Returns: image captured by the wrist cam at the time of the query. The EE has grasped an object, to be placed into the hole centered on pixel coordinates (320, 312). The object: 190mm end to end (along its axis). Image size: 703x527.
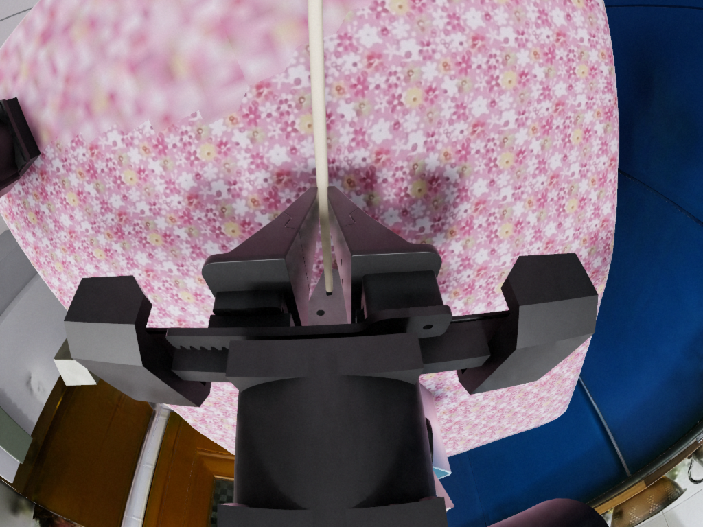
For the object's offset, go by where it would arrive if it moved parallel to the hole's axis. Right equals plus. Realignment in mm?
-7.1 mm
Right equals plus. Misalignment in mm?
7.1 mm
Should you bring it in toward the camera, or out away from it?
Out away from it
